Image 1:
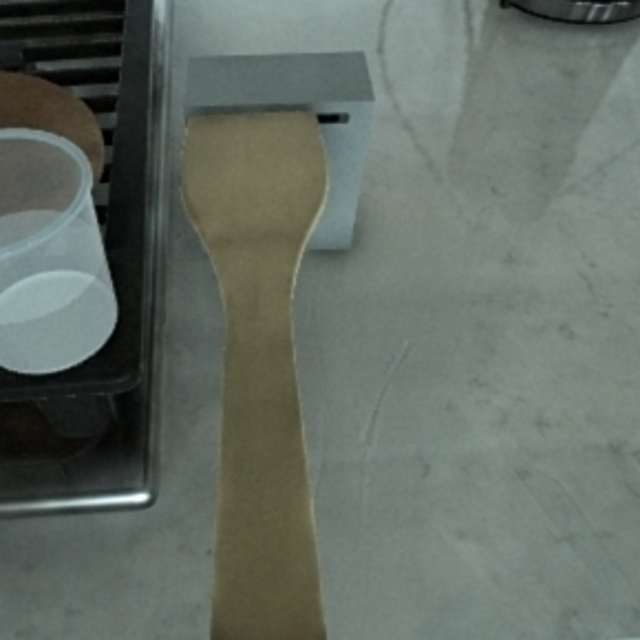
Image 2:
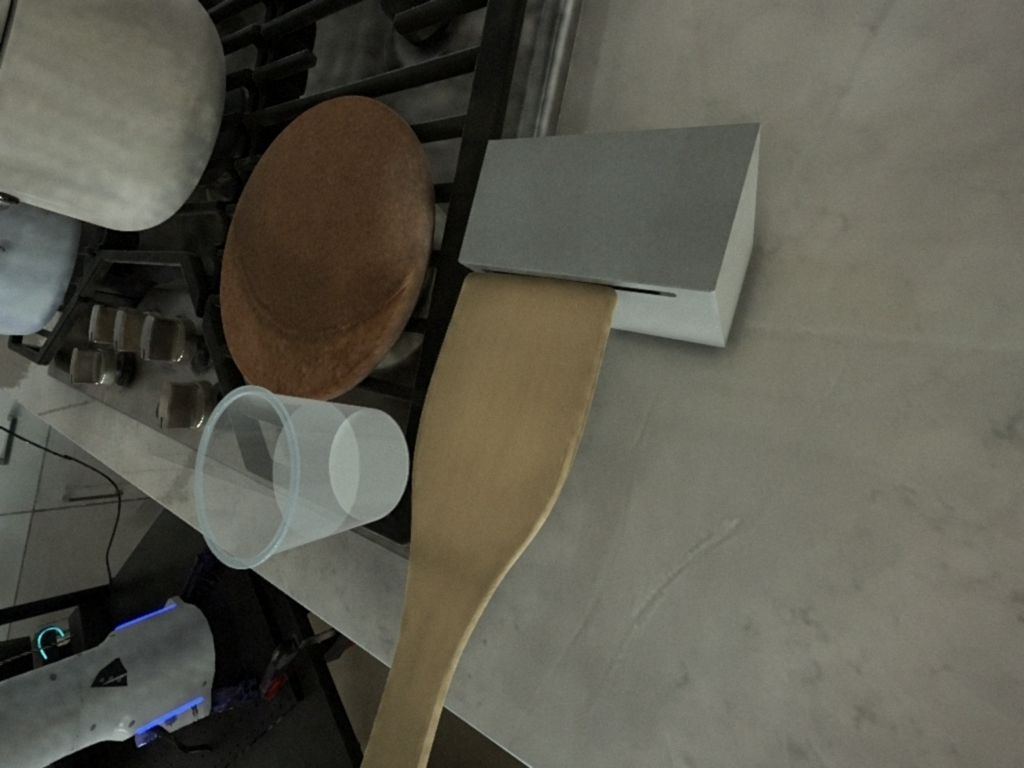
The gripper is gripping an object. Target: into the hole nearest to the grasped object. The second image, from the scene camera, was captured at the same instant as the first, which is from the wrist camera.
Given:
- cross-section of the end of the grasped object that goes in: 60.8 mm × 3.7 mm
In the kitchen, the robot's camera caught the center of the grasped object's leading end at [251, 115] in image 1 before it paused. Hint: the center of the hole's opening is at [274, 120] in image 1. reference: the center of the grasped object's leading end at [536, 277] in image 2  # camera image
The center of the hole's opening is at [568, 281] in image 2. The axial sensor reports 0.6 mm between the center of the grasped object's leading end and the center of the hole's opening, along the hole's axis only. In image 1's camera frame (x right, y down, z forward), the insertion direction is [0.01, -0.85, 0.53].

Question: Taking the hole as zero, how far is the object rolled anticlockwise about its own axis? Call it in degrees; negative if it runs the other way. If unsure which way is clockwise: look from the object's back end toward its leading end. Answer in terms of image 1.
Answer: 1
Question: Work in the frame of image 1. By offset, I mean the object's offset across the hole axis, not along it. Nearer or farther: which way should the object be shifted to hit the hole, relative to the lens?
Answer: Farther
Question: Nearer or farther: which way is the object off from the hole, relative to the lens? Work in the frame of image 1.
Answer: Nearer
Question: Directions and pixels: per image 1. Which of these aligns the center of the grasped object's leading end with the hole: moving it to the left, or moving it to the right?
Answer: Right
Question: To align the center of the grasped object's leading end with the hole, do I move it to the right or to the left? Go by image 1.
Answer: Right
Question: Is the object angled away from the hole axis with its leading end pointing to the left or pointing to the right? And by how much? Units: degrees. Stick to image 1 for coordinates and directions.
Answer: Left, 1°
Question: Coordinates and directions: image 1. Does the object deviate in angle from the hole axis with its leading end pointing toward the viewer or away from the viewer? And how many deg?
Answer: Away, 4°
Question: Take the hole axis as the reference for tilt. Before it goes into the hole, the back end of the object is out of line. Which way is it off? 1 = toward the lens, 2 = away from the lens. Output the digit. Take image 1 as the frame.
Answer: 1
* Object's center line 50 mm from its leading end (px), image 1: [253, 173]
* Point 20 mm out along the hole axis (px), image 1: [275, 144]
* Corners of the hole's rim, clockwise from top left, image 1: [209, 117], [340, 113], [339, 122], [209, 126]
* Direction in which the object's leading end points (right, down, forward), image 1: [-0.01, -0.81, 0.59]
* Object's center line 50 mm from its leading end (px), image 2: [496, 417]
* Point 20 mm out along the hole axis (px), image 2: [553, 339]
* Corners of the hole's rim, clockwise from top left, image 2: [490, 270], [659, 291], [661, 295], [496, 274]
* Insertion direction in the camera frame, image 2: [0.25, -0.97, -0.03]
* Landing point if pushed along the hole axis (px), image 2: [537, 275]
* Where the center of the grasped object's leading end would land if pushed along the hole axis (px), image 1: [251, 114]
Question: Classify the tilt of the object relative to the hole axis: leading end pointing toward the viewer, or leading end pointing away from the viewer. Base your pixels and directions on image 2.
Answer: Away
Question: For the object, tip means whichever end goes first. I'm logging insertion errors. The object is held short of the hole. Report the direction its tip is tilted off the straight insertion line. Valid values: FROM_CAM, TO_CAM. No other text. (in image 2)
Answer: FROM_CAM
